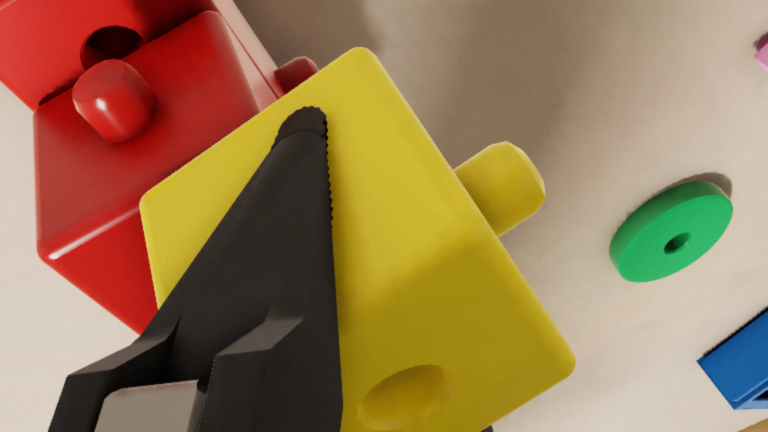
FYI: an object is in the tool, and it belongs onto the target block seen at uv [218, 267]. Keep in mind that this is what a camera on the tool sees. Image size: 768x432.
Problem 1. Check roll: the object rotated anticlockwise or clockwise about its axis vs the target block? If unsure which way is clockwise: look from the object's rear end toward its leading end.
Anticlockwise
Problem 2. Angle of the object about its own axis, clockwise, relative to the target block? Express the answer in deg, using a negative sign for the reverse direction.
-5
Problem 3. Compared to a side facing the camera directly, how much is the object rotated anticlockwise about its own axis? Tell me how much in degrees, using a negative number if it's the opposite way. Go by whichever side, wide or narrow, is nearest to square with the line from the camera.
14
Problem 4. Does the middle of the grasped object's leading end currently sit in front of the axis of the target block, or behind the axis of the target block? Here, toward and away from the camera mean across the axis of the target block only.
In front
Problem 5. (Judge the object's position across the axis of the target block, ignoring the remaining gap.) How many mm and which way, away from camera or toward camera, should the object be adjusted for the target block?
9 mm away from the camera.
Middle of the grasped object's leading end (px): (315, 193)
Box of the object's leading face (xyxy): [131, 34, 465, 314]
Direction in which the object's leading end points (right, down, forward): [-0.34, -0.65, 0.68]
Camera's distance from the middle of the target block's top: 11.1 cm
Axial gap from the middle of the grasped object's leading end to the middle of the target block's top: 2 mm
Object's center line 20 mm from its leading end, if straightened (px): (363, 298)
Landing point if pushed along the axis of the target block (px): (312, 186)
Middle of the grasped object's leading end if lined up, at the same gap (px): (220, 275)
